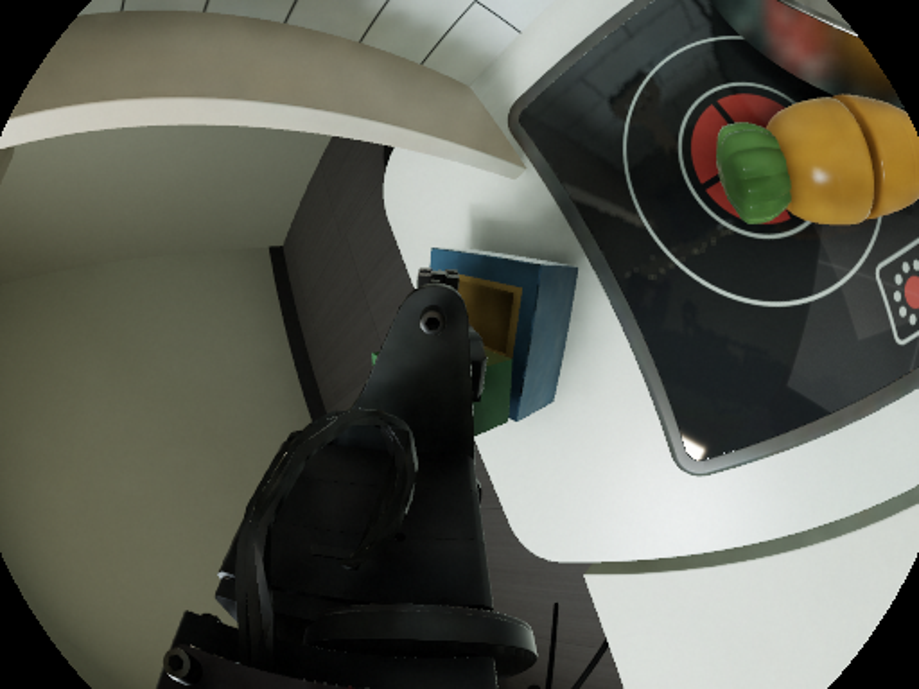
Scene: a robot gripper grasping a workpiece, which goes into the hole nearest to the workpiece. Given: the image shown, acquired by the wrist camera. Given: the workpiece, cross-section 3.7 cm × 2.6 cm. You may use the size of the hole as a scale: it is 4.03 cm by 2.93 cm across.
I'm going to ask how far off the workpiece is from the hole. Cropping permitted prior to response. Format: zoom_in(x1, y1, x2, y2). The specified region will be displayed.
zoom_in(360, 170, 710, 520)
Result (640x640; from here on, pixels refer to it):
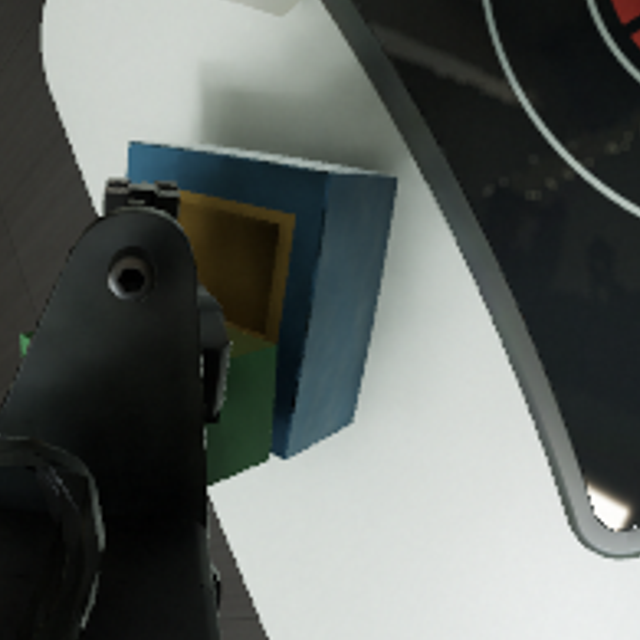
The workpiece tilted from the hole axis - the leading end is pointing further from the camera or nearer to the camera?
Nearer
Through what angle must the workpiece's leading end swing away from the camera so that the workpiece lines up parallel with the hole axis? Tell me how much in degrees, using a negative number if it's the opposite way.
8
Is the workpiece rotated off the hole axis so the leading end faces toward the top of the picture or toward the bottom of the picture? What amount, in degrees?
0°
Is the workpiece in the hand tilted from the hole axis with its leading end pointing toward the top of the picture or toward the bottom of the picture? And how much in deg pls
0°
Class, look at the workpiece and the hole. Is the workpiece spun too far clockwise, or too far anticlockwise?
anticlockwise
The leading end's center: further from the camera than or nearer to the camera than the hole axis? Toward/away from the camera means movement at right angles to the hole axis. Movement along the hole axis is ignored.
Nearer
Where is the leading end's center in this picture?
(214, 378)
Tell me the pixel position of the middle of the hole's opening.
(203, 269)
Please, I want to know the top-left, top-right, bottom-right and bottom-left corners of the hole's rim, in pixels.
(150, 194), (280, 224), (262, 354), (141, 305)
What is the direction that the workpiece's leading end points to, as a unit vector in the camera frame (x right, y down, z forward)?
[0.79, -0.17, 0.59]
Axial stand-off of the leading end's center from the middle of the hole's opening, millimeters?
7.0 mm
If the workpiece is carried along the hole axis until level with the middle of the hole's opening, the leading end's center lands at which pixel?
(235, 371)
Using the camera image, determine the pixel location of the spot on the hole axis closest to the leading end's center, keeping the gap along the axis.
(182, 272)
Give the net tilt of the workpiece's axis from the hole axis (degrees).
8°
